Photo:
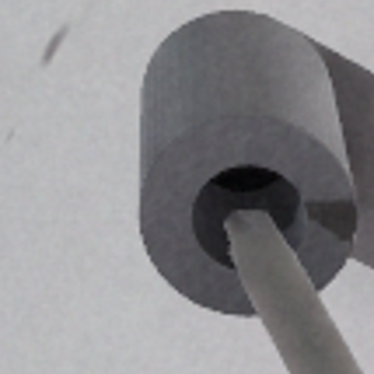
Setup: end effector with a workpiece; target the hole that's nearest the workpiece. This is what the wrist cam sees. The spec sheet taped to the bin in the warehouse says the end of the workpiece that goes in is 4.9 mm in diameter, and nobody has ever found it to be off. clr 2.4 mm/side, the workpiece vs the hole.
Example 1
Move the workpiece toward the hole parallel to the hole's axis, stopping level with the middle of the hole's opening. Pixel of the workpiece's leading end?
(235, 190)
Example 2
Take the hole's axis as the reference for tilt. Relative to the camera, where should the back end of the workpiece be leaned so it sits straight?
Toward the camera
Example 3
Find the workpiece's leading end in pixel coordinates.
(237, 212)
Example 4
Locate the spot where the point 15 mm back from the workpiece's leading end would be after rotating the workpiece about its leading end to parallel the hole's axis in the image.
(242, 274)
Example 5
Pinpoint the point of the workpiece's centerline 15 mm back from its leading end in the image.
(282, 294)
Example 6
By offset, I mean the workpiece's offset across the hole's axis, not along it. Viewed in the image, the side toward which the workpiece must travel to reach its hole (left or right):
Right
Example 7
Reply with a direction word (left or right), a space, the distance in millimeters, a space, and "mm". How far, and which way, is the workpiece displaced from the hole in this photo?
left 1.0 mm
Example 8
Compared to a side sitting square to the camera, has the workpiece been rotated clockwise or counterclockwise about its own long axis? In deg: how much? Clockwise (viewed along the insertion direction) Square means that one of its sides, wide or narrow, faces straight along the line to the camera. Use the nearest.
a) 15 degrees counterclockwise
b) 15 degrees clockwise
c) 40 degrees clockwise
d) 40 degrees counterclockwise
b
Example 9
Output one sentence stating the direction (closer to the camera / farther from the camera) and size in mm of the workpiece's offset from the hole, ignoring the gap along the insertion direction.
The workpiece is 2.6 mm closer to the camera.
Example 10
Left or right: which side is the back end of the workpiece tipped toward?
Right
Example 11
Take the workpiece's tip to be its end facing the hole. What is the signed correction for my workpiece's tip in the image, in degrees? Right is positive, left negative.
11°
